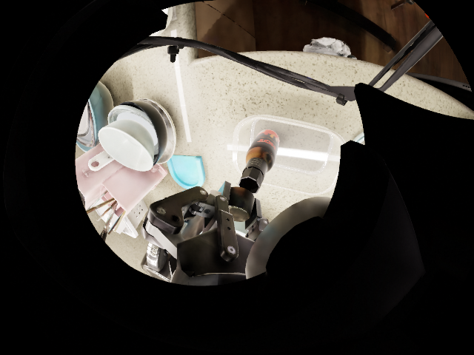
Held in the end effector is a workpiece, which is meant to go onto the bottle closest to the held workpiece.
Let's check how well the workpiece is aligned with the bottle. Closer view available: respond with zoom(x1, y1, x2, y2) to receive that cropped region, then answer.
zoom(200, 140, 300, 240)
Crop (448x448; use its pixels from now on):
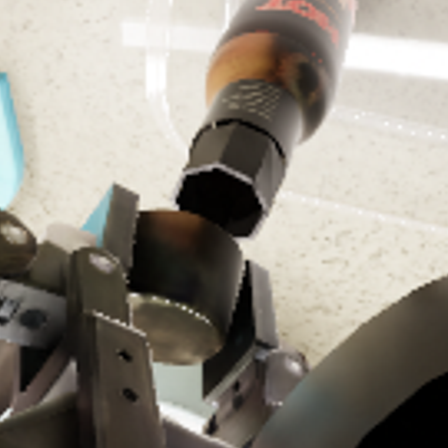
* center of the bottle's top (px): (218,206)
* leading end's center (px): (179,250)
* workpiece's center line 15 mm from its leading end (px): (163,298)
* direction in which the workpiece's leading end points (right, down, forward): [0.27, -0.72, 0.64]
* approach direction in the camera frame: [0.31, -0.55, 0.78]
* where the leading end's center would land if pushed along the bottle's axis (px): (203,201)
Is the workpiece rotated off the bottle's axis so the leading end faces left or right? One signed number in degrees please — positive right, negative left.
-6
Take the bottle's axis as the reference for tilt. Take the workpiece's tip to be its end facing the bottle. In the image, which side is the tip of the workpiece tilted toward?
Left
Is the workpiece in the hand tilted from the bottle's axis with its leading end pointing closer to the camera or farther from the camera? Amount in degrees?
12° closer
